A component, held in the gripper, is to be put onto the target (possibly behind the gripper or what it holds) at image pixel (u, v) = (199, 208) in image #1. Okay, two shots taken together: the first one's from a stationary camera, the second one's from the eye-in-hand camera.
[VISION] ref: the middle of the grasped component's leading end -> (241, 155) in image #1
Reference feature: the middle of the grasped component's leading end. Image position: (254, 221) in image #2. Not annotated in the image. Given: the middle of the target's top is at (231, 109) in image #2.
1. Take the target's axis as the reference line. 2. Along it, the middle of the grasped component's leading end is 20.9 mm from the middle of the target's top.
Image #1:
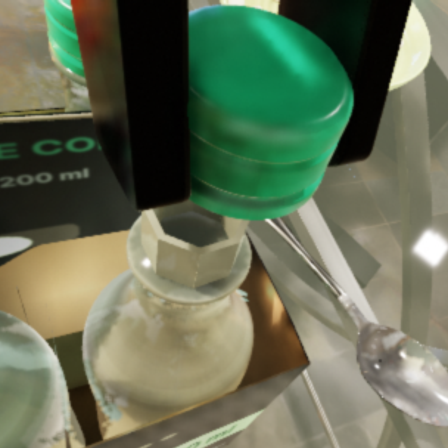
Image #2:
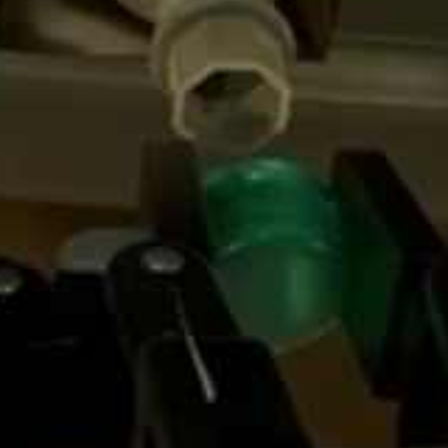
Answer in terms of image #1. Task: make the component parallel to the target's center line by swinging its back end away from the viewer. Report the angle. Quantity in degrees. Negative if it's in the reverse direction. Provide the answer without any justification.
-1
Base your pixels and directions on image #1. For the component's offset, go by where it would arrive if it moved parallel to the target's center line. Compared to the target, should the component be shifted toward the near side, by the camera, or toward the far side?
Toward the far side, 3.7 mm.
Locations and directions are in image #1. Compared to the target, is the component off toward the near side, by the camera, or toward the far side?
Toward the near side, 3.7 mm.
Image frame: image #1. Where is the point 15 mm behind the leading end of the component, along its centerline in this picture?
(260, 75)
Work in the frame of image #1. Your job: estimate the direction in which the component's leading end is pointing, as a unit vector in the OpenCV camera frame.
[-0.32, 0.51, 0.80]
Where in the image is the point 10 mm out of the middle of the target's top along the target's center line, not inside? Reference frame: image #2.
(238, 147)
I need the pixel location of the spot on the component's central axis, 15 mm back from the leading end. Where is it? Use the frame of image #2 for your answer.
(266, 289)
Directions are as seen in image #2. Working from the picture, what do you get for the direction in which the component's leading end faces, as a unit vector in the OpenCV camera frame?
[-0.01, -0.48, 0.88]
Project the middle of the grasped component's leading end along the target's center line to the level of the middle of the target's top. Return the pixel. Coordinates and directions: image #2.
(240, 137)
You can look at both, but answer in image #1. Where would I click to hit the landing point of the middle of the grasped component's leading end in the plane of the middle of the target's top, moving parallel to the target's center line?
(221, 229)
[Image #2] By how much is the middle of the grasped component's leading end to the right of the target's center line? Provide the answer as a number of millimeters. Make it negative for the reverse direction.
0.6
